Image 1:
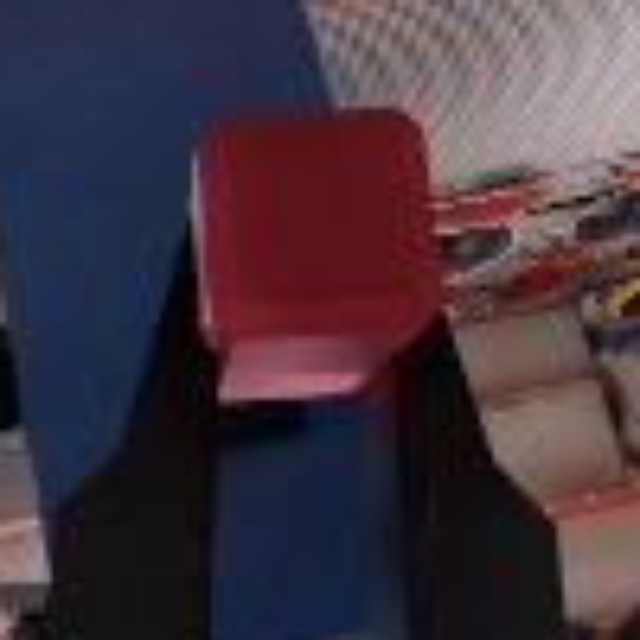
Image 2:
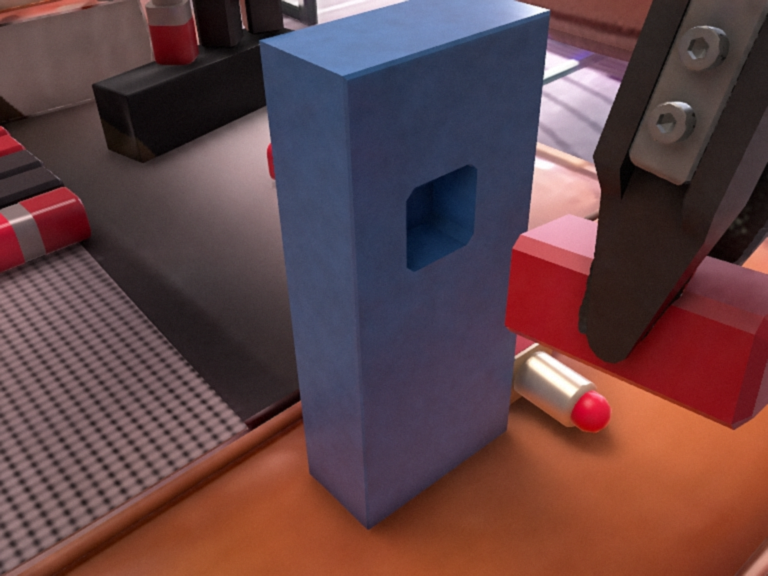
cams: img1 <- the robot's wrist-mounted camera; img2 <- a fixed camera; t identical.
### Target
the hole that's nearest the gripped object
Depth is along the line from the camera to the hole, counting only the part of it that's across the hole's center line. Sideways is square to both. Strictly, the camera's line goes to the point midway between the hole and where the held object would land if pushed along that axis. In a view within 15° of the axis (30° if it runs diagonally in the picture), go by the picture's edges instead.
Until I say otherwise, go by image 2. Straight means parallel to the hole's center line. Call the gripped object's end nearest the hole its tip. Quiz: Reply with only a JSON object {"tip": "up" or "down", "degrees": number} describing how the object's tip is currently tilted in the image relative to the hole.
{"tip": "down", "degrees": 7}

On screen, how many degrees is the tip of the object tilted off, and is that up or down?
7°, down

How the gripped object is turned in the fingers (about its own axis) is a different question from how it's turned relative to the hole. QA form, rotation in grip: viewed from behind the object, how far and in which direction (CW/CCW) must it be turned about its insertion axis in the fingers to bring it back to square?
7° CW

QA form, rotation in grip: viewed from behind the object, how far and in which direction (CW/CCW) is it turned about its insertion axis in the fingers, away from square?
7° CCW

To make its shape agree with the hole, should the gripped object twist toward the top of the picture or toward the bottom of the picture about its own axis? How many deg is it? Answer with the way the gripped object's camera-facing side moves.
Down, 8°

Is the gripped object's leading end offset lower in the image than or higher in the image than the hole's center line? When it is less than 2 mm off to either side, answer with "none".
none
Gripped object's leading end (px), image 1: x=274, y=313
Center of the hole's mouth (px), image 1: x=242, y=371
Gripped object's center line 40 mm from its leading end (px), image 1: x=314, y=232
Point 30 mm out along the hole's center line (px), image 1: x=273, y=309
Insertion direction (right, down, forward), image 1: [-0.16, 0.40, 0.90]
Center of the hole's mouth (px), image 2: x=442, y=218
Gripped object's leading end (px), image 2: x=539, y=272
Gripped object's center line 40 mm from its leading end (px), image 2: x=741, y=347
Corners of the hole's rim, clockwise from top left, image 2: x=406, y=191, x=478, y=160, x=473, y=241, x=406, y=276
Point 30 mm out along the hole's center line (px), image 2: x=548, y=275
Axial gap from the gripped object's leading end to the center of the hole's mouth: 28.2 mm
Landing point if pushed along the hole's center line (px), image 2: x=440, y=218
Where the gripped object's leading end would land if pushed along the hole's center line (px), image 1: x=245, y=371
